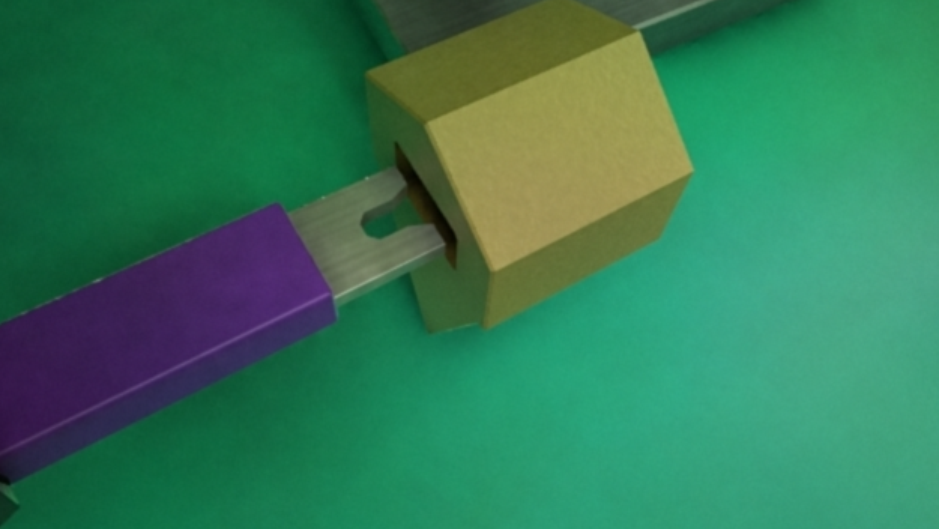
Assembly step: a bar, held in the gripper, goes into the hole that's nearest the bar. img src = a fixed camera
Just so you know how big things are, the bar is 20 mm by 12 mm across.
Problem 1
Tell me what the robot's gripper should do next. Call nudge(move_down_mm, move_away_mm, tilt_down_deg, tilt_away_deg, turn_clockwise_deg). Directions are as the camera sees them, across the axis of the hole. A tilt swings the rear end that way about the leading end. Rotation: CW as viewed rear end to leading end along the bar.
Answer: nudge(0.1, 0.3, 0, 1, -1)
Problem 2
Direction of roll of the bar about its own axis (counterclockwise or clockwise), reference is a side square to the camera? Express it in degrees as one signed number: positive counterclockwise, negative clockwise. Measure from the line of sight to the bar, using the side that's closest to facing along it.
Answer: +26
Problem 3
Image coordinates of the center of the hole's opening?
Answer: [425, 206]
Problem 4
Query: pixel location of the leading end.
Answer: [420, 209]
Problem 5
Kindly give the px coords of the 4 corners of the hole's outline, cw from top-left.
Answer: [394, 137], [457, 236], [455, 273], [397, 180]
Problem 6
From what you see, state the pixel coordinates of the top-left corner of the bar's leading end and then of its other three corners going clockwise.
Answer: [395, 164], [446, 243], [445, 254], [395, 175]
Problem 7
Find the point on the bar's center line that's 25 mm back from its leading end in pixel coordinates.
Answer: [288, 271]
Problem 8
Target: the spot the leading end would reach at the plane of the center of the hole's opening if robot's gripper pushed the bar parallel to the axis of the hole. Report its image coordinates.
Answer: [425, 206]
